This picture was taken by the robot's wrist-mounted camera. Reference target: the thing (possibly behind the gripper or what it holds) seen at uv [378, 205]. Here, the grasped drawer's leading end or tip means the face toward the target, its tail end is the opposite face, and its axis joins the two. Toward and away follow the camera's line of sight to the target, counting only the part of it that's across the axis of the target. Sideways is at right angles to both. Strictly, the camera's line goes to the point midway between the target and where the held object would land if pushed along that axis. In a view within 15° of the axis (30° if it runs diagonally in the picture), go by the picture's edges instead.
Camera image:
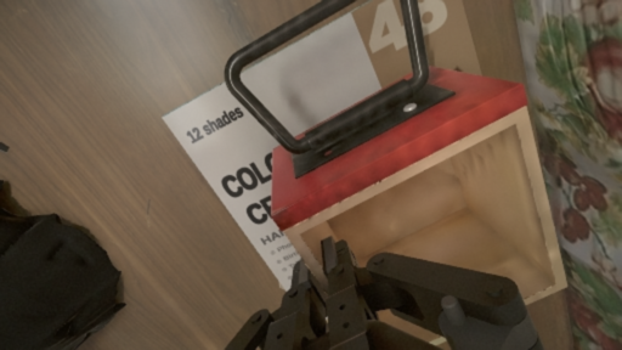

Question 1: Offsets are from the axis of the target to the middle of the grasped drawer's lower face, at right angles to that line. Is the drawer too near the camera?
Yes
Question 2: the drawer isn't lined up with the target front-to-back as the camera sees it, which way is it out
forward, toward the camera
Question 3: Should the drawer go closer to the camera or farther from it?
Farther
